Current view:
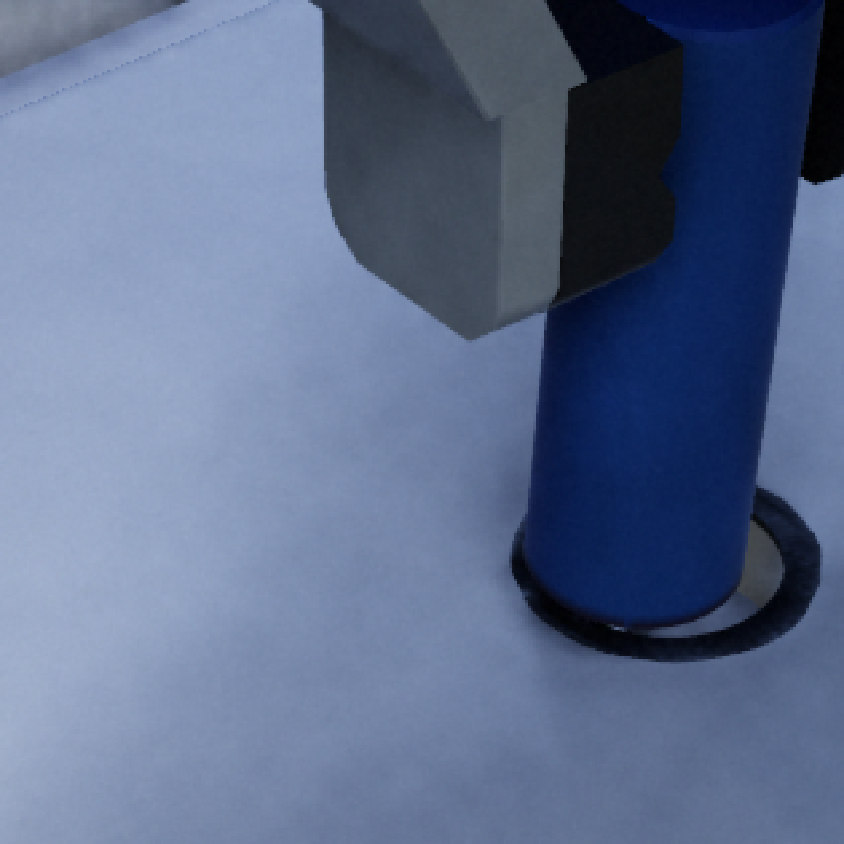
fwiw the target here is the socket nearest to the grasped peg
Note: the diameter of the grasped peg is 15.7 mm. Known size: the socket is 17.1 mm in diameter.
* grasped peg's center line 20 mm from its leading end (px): (660, 335)
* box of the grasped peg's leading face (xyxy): [523, 489, 742, 634]
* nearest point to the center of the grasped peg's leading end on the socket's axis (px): (667, 522)
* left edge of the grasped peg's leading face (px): (522, 551)
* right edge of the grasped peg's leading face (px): (743, 569)
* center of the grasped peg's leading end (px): (633, 560)
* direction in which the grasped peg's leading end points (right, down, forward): [-0.09, 0.68, 0.72]
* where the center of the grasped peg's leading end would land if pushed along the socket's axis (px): (632, 599)
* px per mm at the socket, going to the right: 13.9
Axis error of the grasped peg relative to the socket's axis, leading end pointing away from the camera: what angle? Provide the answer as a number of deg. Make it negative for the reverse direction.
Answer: 2
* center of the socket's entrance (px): (665, 560)
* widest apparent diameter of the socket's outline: 235 px
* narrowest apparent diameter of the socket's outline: 149 px
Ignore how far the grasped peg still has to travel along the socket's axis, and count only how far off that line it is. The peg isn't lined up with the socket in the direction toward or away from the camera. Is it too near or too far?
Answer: Too near
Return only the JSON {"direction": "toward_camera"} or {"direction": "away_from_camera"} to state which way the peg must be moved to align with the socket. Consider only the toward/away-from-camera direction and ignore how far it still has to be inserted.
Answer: {"direction": "away_from_camera"}
